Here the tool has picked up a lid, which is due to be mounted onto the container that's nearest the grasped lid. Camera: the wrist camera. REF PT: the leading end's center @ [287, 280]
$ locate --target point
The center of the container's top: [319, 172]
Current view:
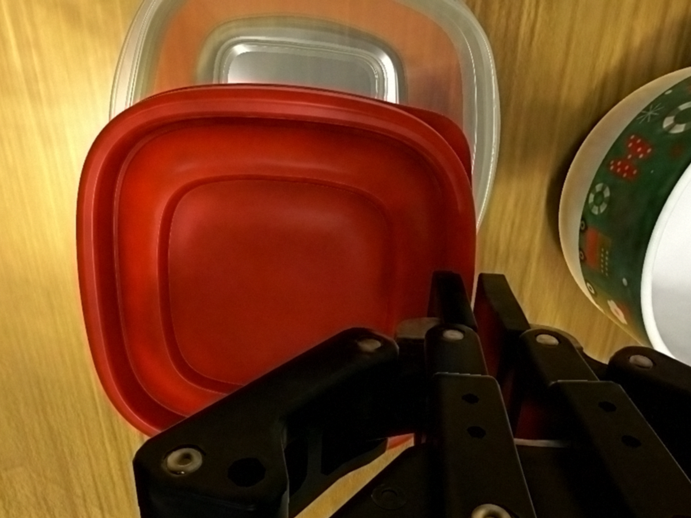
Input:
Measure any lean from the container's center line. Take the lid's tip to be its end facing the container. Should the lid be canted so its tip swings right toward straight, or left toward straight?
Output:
Left
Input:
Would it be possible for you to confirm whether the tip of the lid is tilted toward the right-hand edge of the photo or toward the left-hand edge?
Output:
It is tilted toward the right-hand edge.
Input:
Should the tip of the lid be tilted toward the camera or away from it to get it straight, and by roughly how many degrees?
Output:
Toward the camera, 5.4°
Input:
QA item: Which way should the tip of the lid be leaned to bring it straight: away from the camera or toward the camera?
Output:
The tip should be leaned 5.4° toward the camera.
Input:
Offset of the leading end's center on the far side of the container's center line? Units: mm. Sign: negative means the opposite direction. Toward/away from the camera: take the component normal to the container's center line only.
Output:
26
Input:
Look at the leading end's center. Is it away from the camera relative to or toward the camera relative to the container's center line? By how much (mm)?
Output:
Away, 26 mm
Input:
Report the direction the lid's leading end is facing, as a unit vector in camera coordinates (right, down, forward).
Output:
[-0.02, -0.37, 0.93]
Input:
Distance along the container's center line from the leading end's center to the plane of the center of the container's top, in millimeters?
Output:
Hard to tell when looking along the axis: roughly 2 to 21 mm. A look from the side would help.
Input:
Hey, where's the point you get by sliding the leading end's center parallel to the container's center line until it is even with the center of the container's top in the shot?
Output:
[284, 268]
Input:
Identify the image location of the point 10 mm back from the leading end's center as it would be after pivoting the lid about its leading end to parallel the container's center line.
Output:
[289, 293]
